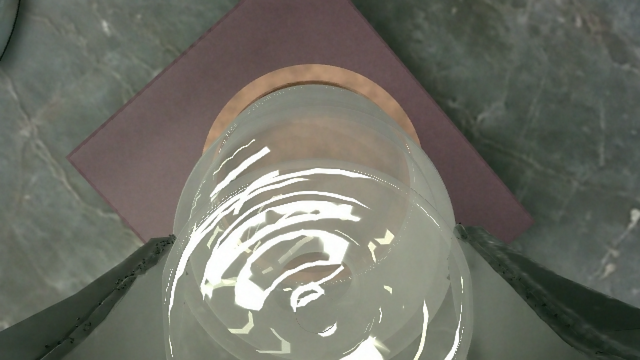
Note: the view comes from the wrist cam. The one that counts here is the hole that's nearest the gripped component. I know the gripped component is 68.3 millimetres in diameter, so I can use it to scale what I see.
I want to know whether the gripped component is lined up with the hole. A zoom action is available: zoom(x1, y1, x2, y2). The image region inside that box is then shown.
zoom(80, 0, 440, 360)
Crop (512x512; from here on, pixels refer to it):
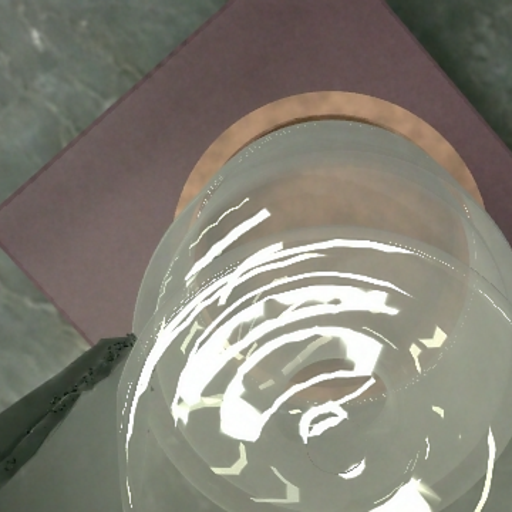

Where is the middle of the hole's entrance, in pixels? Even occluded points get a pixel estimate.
(331, 252)

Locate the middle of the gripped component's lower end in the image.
(332, 268)

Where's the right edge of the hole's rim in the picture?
(468, 252)

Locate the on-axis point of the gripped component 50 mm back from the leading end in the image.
(333, 324)

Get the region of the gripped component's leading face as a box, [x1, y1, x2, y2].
[184, 119, 479, 409]

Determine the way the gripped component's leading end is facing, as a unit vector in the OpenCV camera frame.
[-0.01, -0.19, 0.98]

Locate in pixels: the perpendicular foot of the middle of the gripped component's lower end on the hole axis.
(331, 265)

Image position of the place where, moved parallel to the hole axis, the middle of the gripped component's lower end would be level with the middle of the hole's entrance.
(331, 255)

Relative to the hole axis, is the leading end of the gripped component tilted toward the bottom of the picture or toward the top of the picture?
Up

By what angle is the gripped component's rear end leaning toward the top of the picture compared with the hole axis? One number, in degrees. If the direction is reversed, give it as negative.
-4
